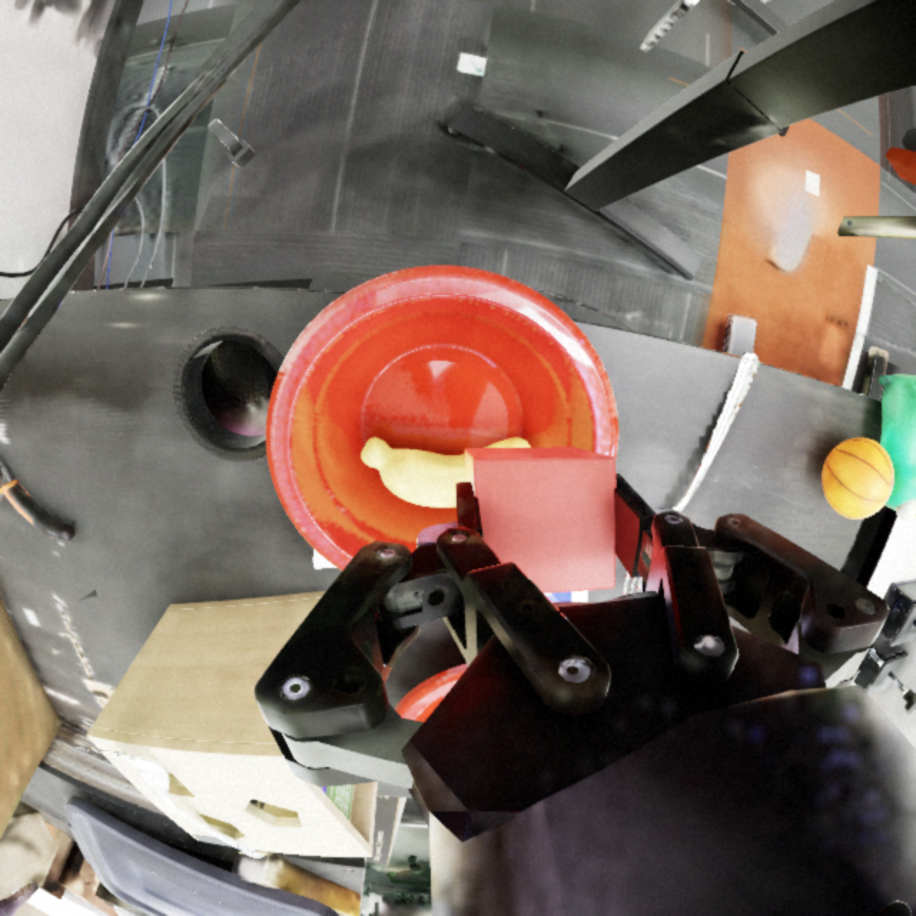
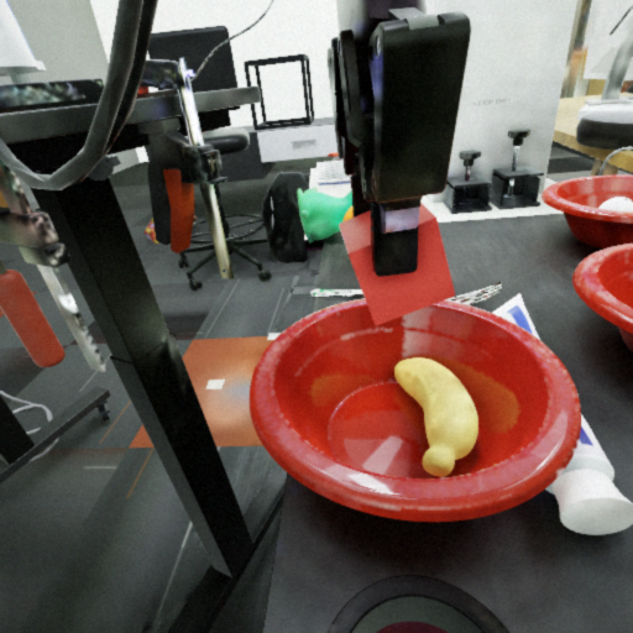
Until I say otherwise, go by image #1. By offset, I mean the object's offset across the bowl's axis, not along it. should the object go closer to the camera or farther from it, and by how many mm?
closer to the camera, 16 mm

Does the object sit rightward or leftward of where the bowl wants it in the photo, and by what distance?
Rightward, 31 mm

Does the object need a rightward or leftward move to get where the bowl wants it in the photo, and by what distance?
Leftward, 31 mm

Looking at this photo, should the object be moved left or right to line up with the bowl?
It should be moved left.

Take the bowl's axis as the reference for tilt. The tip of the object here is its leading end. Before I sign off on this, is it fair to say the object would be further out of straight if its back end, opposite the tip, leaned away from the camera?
No

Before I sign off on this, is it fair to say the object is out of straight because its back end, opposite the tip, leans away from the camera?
No

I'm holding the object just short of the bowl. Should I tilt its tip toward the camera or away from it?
Toward the camera.
